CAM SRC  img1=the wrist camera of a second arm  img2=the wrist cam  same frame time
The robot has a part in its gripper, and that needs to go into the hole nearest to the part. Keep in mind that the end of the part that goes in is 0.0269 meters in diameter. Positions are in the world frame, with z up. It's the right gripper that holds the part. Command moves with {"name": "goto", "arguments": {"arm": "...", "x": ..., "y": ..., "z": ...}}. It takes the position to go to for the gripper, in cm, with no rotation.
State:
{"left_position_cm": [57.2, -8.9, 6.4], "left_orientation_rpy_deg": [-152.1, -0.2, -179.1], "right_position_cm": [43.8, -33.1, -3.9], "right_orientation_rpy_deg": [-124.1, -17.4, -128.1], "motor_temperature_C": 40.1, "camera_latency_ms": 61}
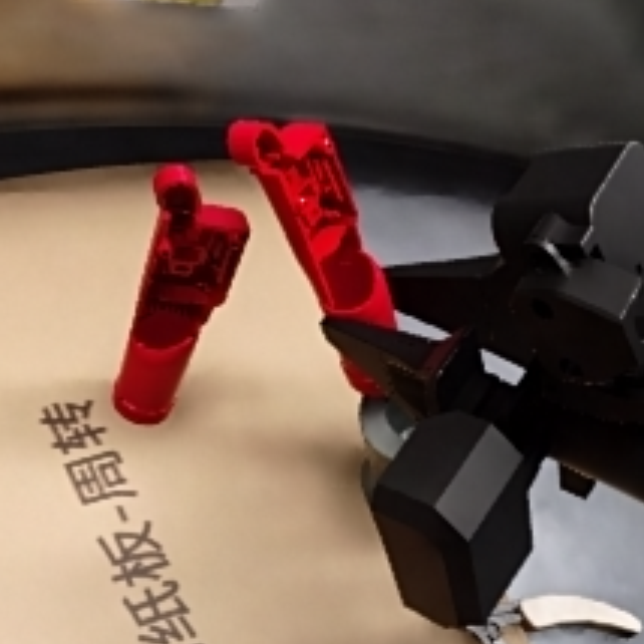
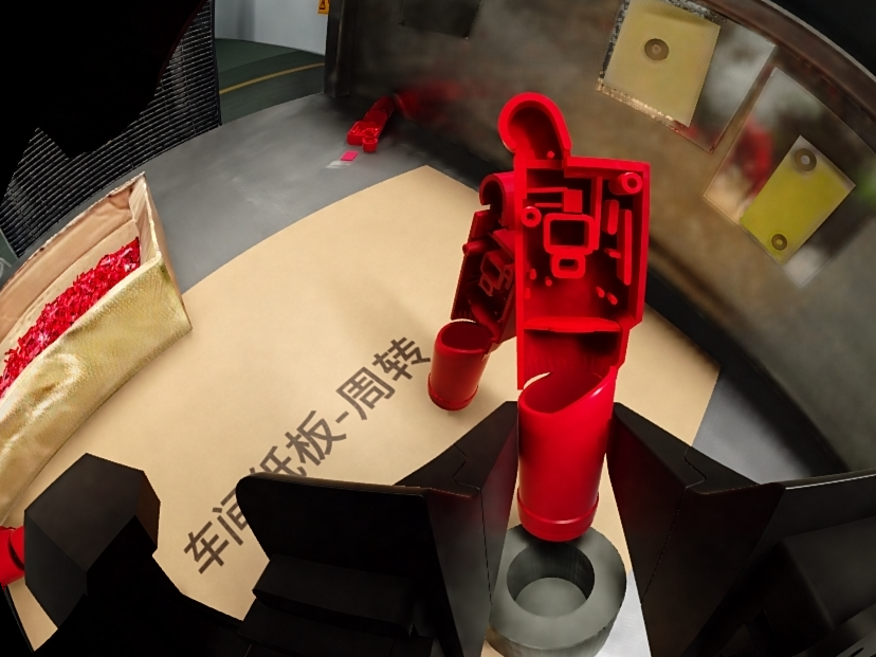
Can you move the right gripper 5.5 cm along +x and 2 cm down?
{"name": "goto", "arguments": {"arm": "right", "x": 49.3, "y": -33.1, "z": -5.9}}
